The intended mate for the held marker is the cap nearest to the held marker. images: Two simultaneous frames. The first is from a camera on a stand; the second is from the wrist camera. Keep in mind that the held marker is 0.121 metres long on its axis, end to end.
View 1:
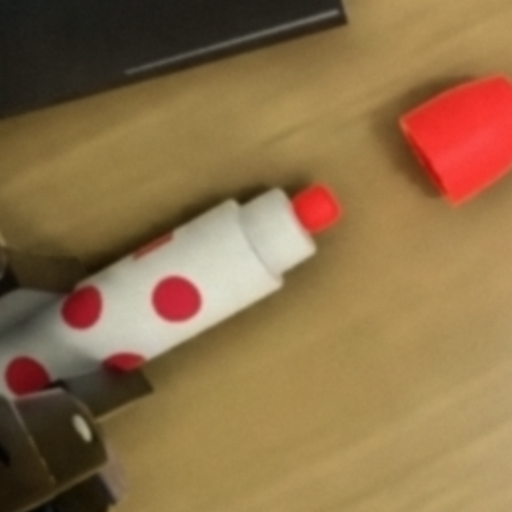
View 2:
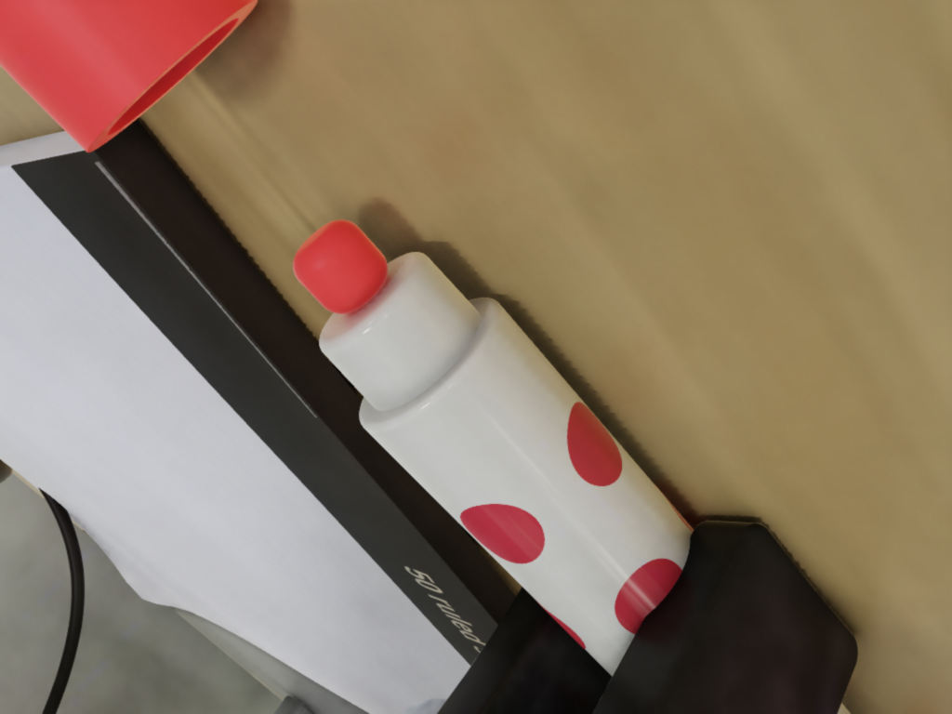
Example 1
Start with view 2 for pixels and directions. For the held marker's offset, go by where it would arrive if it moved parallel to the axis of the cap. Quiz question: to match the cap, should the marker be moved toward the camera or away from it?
Toward it
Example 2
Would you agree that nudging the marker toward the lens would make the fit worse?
No
